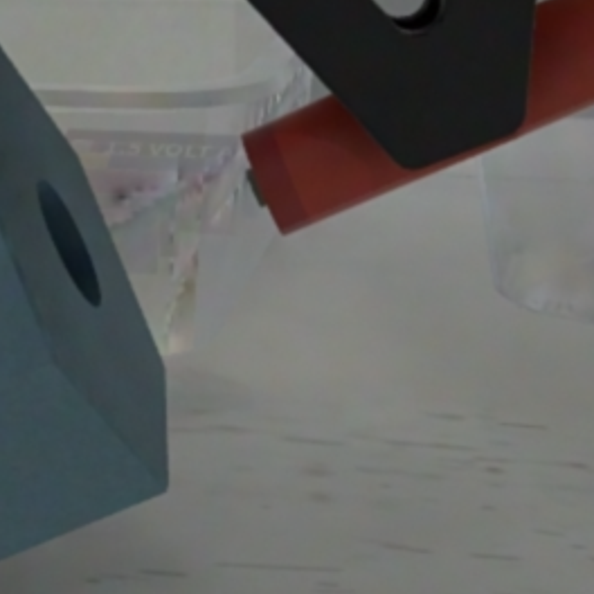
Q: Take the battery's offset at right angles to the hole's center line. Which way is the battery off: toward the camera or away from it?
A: Away from the camera, 3.6 mm.
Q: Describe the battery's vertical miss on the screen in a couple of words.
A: Too far down
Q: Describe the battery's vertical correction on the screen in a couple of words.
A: Move it up
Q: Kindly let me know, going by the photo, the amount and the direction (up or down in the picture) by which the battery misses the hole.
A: Down, 3.4 mm
